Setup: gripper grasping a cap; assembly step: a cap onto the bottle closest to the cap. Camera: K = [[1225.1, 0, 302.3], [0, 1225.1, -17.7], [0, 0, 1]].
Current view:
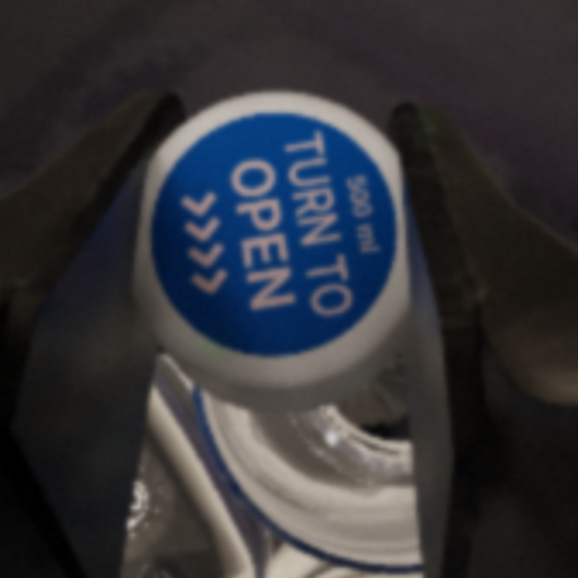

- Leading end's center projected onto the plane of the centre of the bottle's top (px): (284, 274)
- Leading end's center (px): (282, 266)

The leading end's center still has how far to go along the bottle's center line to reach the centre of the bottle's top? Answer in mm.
Can't tell exactly from nearly end-on: probably 8 to 24 mm. A side view would help.

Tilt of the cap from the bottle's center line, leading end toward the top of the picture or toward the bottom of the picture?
Down

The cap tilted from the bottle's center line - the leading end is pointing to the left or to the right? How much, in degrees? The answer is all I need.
1.3 degrees right
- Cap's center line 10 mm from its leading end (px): (277, 245)
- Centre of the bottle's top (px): (410, 353)

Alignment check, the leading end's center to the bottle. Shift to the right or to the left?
Right
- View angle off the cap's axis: 13.0 degrees
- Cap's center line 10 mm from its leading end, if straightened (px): (279, 258)

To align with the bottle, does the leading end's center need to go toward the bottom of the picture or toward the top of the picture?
Down

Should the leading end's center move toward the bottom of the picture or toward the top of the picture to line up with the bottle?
Down
